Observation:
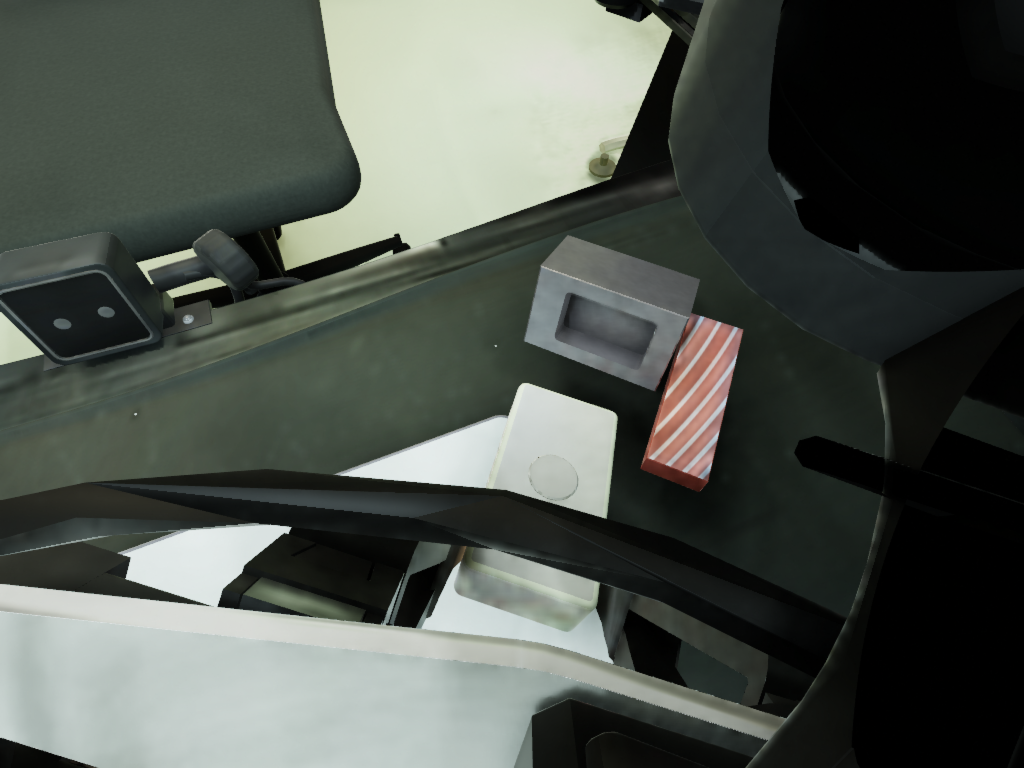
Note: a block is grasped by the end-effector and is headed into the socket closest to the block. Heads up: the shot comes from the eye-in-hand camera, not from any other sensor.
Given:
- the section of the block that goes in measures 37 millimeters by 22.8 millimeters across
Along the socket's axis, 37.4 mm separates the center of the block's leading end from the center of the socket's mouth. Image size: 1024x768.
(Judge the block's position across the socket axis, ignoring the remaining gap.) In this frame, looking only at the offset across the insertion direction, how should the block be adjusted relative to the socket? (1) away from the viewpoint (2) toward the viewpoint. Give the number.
2

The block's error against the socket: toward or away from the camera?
Away

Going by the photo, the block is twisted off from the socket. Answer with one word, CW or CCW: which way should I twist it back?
CCW

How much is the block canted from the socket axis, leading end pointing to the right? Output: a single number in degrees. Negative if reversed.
-10

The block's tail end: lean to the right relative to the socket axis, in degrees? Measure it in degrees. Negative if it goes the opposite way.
10

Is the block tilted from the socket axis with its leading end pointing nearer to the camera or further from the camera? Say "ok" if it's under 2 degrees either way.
Nearer

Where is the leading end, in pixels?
(562, 413)

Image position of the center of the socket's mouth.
(603, 331)

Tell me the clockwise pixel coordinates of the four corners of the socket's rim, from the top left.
(566, 291), (658, 323), (638, 371), (553, 338)

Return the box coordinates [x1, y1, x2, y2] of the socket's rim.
[553, 291, 658, 371]

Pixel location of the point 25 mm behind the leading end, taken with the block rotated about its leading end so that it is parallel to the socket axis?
(539, 458)

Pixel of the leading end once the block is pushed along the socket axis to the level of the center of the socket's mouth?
(589, 361)

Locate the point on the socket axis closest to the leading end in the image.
(576, 382)

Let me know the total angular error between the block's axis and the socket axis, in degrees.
12
